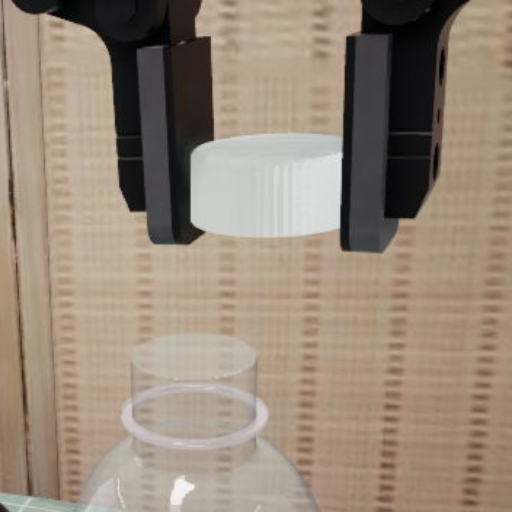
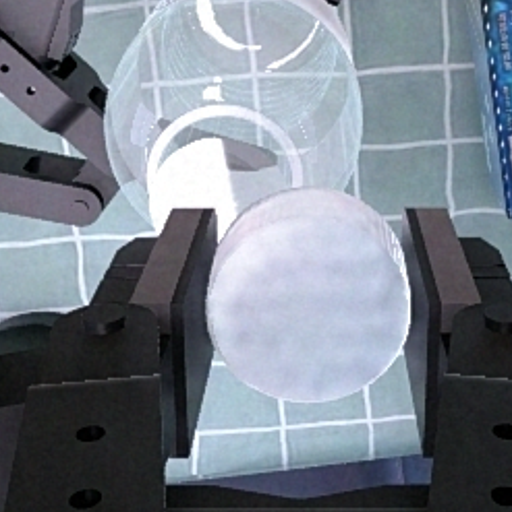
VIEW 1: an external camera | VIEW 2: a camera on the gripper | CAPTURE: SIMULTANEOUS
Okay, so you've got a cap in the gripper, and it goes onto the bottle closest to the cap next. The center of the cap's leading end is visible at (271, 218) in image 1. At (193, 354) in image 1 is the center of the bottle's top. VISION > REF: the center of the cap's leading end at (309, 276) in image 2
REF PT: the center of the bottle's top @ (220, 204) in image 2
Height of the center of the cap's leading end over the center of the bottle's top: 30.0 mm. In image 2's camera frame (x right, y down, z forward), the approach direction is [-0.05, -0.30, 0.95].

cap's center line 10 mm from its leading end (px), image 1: (272, 165)
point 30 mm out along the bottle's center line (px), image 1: (191, 213)
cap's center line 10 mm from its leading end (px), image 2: (308, 304)
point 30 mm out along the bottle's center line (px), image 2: (205, 274)
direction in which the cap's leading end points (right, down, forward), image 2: [-0.04, -0.29, 0.96]
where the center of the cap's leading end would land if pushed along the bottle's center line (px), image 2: (307, 206)
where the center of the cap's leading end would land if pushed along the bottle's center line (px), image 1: (269, 364)
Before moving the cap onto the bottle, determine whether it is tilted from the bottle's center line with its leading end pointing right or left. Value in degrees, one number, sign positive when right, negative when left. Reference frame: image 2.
1
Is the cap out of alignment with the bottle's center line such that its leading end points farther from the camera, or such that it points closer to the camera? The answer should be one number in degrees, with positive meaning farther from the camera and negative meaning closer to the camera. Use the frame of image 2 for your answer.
1
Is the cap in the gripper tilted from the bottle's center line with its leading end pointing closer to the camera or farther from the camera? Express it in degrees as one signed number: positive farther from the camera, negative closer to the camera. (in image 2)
1
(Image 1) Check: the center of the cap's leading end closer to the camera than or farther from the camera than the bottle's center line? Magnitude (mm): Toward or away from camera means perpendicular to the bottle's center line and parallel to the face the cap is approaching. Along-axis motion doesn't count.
closer, 5.3 mm
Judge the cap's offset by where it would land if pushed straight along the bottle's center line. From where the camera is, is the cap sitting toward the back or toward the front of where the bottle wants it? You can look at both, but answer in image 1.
front
